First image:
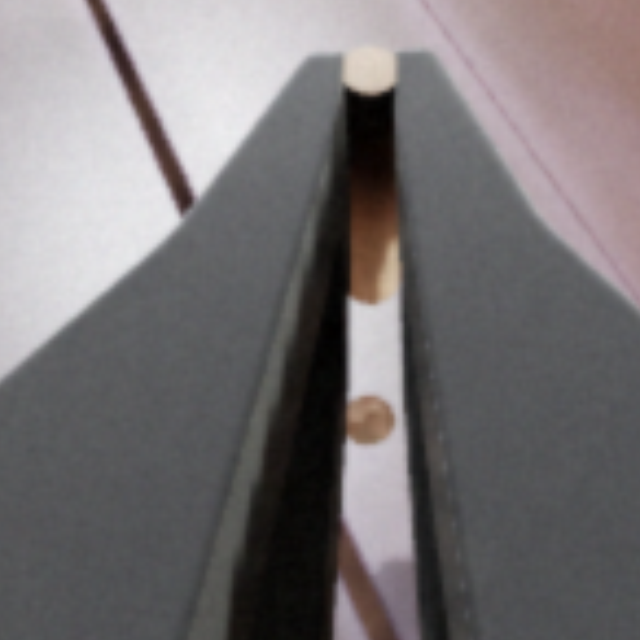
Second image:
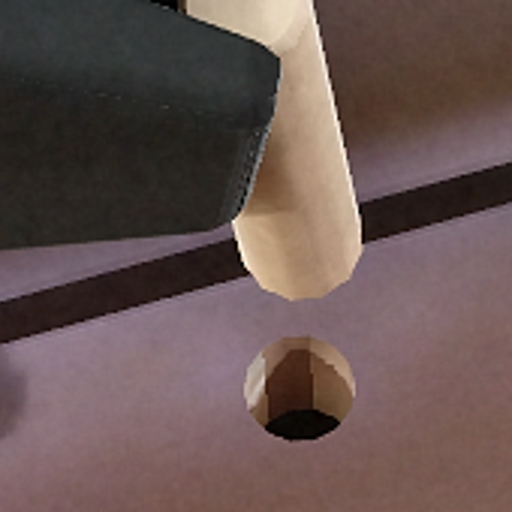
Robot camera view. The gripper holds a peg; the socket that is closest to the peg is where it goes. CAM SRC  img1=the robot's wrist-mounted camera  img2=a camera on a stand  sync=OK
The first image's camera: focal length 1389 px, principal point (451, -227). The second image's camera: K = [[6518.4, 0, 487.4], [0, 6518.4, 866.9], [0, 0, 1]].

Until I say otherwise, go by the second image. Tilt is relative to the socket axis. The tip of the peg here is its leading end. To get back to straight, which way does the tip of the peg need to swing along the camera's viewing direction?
Away from the camera
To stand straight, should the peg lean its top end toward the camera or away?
toward
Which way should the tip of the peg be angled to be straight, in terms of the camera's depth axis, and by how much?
Away from the camera, 2°
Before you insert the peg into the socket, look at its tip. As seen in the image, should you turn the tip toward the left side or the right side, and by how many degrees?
The left side, 4 degrees
